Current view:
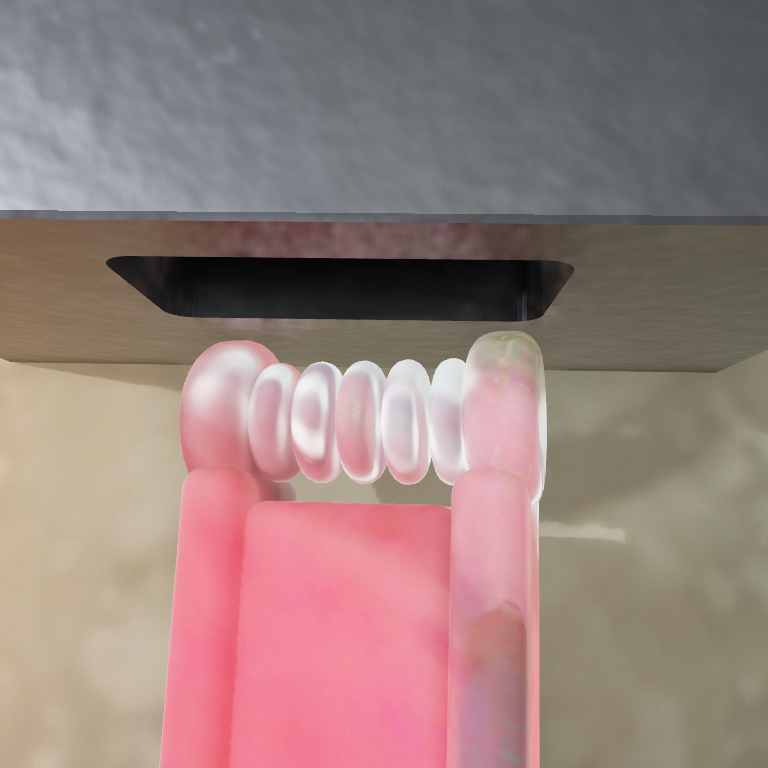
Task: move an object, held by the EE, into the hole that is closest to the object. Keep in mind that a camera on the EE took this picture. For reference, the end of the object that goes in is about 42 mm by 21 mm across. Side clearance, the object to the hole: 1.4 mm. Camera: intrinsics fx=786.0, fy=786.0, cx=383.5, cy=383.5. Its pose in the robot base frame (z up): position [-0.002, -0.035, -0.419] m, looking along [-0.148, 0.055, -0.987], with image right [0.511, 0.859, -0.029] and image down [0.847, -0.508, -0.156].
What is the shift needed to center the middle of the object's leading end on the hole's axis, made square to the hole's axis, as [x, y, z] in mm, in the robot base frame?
[-1.1, -1.7, 14.5]
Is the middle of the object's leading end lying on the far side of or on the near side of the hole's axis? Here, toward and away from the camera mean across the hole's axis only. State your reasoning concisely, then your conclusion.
Leading end at (370, 338), hole at (345, 293)
Gap along the axis ≈ 1.8 mm
Pushed straight in, it lands at (370, 324)
Its miss has a component of 30.6 px to the far side
Scale that way ≈ 2.13 px/mm
Offset = 30.6 / 2.13 = 14.4 mm
=> Far side
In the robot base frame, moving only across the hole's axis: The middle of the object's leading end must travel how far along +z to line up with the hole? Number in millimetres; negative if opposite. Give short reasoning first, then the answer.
Move right ≈ -3.0 mm, along [0.53, 0.85, -0.07]
Move to the far side ≈ -14.4 mm, along [-0.04, -0.06, -1.00]
z: -3.0 × -0.07 + -14.4 × -1.0 = 14.6 mm
=> 14.6
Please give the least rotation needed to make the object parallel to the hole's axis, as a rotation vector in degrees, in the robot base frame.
[1, 2, 1]
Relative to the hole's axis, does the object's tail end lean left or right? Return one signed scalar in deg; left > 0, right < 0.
1
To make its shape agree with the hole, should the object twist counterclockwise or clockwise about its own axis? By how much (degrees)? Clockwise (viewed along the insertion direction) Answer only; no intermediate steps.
14° clockwise
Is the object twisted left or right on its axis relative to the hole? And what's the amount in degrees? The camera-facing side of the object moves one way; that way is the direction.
14° left
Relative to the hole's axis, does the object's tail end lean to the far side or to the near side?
Near side
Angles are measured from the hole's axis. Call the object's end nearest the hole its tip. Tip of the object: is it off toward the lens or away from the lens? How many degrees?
Away from the lens, 2°
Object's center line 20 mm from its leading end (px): (364, 500)
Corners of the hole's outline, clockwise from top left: (94, 255), (581, 260), (538, 321), (171, 317)
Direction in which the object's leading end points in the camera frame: [0.04, -0.98, 0.19]
